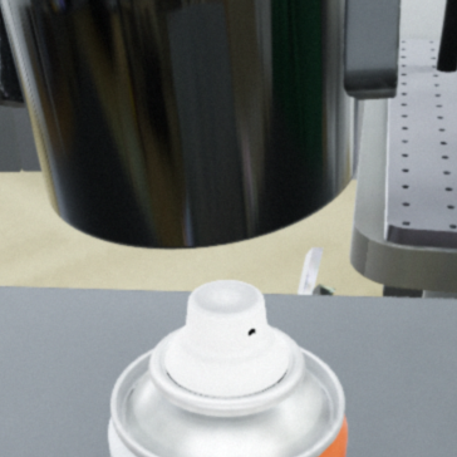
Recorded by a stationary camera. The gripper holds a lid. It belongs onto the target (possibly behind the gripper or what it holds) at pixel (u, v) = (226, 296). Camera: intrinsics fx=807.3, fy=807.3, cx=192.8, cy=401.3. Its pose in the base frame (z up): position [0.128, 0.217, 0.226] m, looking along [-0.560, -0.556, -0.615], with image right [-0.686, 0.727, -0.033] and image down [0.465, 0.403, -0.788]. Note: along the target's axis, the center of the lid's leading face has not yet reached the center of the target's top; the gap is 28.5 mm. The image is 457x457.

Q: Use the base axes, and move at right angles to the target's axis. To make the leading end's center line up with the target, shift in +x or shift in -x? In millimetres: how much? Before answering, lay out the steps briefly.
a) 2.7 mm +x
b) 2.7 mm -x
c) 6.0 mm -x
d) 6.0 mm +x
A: Move right ≈ 4.3 mm, along [-0.68, 0.74, 0.00]
Move away from the camera ≈ 4.2 mm, along [-0.74, -0.68, 0.00]
x: 4.3 × -0.68 + 4.2 × -0.74 = -6.0 mm
Final answer: c
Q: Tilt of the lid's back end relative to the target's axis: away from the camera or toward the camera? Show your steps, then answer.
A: If it were straight, the lid would be seen about 68° from end-on
It's seen about 64° from end-on
Its back end leans 68 - 64 = 4° toward the camera, so its leading end points away from the camera
Final answer: toward
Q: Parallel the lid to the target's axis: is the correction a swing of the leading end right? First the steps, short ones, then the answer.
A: Leading end at (200, 165)
20 mm back along its center line: (186, 45)
If it were straight, that would be at (196, 41)
The difference has a component of 10.2 px left
At about 6.44 px/mm, that's 10.2 / 6.44 = 1.6 mm
Its back end leans asin(1.6 / 20) = 5° that way, so its leading end points right
Final answer: no
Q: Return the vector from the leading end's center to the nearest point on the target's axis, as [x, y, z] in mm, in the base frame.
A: [-6.0, 0.3, 0.0]
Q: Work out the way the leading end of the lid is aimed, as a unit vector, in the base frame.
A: [-0.11, 0.00, -0.99]
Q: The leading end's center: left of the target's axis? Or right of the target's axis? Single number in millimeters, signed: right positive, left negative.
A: -4.3
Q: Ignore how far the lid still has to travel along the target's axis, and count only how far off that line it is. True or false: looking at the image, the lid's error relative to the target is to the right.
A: False
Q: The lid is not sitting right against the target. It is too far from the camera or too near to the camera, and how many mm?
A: Too near to the camera, by 4.2 mm.
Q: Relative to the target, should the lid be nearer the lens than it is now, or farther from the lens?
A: Farther
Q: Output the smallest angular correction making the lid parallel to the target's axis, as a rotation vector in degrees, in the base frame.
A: [0, -7, 0]
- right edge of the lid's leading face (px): (356, 149)
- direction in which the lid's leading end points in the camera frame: [0.11, 0.73, 0.67]
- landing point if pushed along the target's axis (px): (204, 308)
